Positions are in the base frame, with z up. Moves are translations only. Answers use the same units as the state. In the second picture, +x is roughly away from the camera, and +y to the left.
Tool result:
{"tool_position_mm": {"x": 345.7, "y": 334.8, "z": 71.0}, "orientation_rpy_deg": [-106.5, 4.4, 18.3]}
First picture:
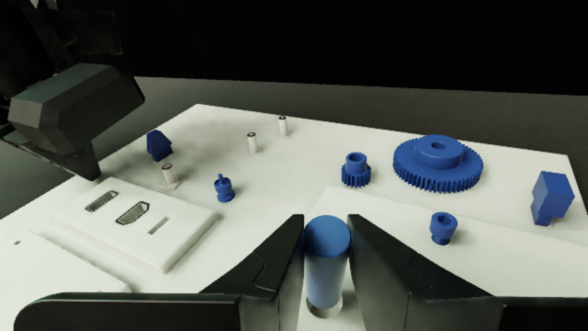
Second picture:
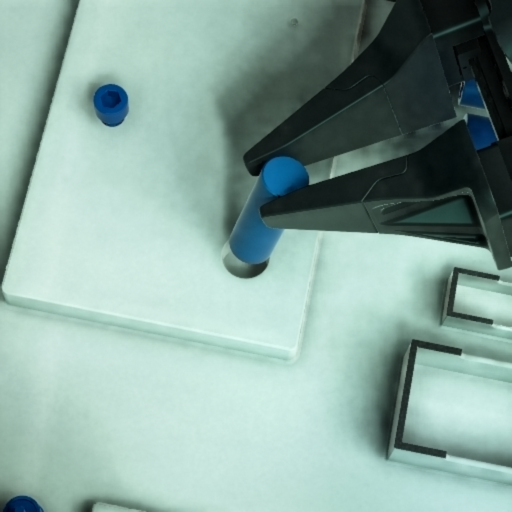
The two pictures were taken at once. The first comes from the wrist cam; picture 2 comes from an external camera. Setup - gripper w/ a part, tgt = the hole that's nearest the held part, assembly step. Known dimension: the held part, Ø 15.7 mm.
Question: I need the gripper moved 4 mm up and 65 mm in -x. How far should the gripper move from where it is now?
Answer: {"x": -65.0, "y": 0.0, "z": 4.0}
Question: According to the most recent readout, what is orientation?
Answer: [-106.5, 4.4, 18.3]
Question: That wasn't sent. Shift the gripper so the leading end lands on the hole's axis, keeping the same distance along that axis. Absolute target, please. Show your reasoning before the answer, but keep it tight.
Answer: Now at {"x": 345.7, "y": 334.8, "z": 71.0}
Move by {"x": -0.5, "y": 1.4, "z": 0.0}
x: 345.7 - 0.5 = 345.2
y: 334.8 + 1.4 = 336.2
z: 71.0 + 0.0 = 71.0
Final answer: {"x": 345.2, "y": 336.2, "z": 71.0}
